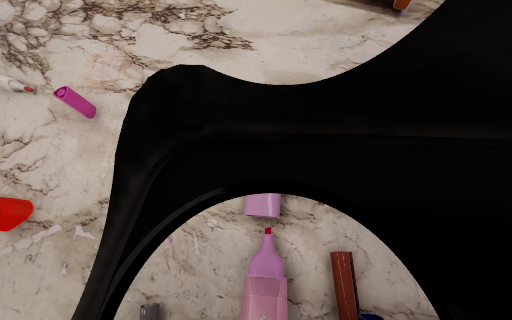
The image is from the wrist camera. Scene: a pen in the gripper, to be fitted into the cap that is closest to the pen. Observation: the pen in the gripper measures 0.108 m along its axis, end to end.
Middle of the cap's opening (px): x=261, y=216
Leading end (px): x=268, y=226
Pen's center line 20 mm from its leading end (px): x=266, y=258
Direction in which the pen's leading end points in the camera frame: [0.08, -0.83, 0.55]
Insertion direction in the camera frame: [0.08, -0.96, 0.28]
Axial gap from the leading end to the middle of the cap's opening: 6.3 mm
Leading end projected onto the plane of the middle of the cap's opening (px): x=268, y=217

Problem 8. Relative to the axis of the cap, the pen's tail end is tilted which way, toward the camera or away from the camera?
Toward

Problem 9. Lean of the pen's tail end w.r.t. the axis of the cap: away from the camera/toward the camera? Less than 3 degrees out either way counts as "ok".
Toward

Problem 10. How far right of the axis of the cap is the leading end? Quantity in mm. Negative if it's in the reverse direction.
5.0
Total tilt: 17 degrees
